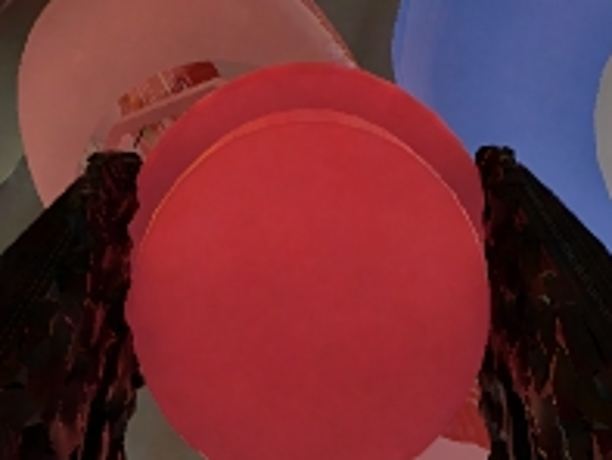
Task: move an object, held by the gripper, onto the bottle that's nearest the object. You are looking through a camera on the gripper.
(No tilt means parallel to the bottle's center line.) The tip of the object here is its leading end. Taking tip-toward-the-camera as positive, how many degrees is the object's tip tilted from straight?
-5 degrees
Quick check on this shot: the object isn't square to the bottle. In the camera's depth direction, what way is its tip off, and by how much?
Away from the camera, 5°
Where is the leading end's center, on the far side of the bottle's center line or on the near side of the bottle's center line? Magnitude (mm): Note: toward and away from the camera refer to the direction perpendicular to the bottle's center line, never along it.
1.6 mm to the near side
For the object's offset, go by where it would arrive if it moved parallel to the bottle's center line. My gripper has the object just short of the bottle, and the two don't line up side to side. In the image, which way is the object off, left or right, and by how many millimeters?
Right, 10.4 mm
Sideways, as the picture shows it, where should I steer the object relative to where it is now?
Further left
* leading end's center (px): [308, 238]
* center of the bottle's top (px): [211, 227]
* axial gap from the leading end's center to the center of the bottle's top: 4.8 mm
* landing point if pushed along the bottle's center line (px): [308, 226]
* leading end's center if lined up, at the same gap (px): [207, 239]
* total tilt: 5 degrees
